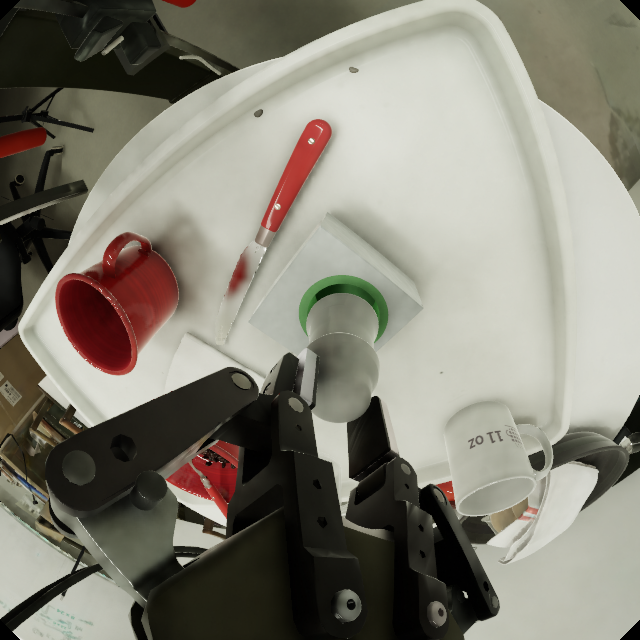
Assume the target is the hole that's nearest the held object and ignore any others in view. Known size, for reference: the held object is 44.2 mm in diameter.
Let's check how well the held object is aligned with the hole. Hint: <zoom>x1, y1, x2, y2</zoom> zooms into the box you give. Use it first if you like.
<zoom>190, 230, 420, 460</zoom>
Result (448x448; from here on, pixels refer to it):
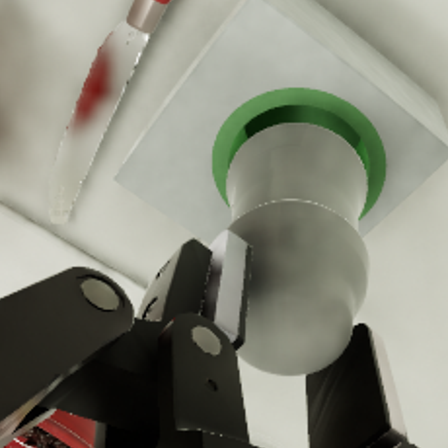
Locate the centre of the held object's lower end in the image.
(296, 186)
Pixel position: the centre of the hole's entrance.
(298, 169)
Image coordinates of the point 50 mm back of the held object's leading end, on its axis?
(291, 281)
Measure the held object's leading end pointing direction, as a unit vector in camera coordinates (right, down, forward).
[0.09, -0.44, 0.89]
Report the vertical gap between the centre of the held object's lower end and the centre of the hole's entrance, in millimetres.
12 mm
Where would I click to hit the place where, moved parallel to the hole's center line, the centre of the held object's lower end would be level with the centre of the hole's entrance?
(298, 167)
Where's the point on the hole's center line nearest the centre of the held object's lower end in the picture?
(296, 188)
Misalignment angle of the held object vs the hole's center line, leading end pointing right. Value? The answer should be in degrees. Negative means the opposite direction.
-1
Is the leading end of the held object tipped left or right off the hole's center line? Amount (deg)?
left, 1°
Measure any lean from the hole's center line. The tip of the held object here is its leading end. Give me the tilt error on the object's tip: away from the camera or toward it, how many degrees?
Away from the camera, 5°
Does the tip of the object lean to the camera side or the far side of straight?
It leans to the far side, by 5°.
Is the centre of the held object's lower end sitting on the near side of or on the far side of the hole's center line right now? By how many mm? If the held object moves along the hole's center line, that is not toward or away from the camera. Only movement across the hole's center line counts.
near side, 1 mm
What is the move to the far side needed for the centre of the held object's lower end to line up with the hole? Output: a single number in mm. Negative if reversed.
+1
